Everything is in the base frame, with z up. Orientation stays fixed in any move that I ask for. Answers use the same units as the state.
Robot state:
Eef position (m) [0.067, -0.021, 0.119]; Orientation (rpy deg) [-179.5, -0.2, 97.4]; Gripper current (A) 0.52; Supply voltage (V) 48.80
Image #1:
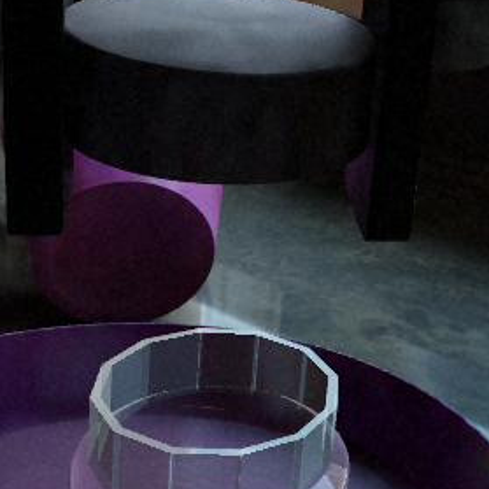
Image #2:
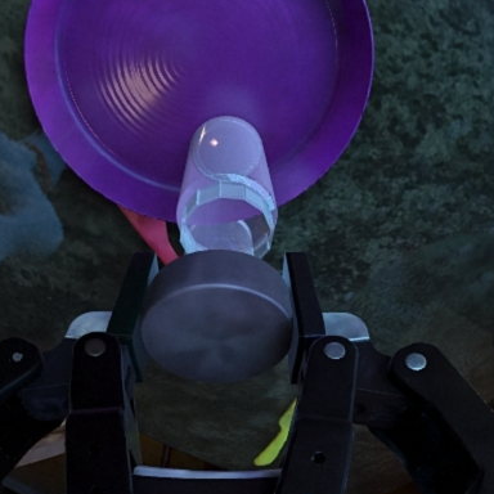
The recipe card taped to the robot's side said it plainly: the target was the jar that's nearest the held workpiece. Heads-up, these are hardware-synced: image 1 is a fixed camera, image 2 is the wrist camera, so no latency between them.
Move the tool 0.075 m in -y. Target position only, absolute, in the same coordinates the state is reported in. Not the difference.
[0.067, -0.096, 0.119]
